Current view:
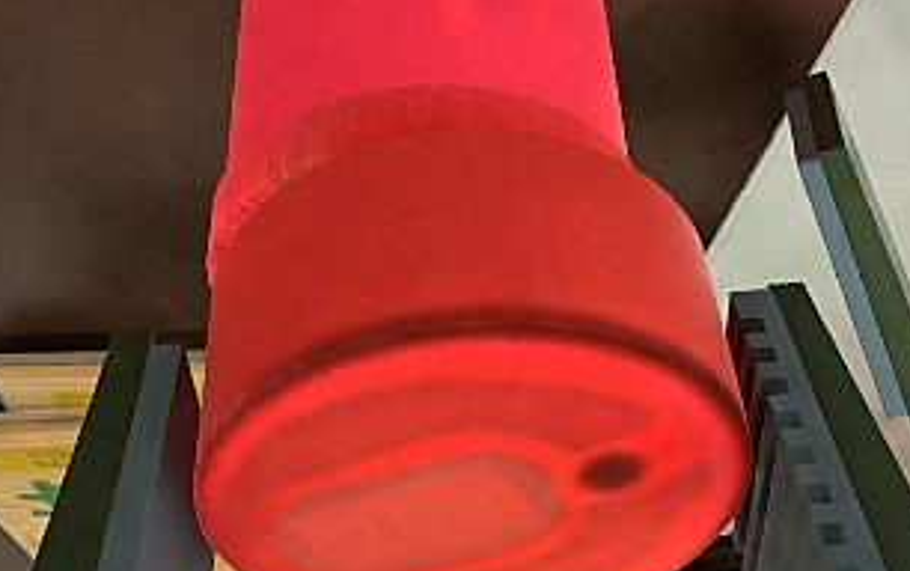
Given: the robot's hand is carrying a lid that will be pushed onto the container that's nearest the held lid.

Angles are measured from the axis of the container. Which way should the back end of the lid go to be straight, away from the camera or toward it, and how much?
Away from the camera, 9 degrees.
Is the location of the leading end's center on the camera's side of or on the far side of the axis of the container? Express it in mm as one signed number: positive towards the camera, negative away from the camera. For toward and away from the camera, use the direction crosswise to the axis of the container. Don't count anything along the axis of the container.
2
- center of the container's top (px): x=433, y=282
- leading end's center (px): x=464, y=317
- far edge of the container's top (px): x=439, y=387
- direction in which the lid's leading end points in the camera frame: [-0.08, -0.70, 0.70]
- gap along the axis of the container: 6 mm
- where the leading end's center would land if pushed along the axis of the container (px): x=461, y=270
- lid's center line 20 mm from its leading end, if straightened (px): x=473, y=498
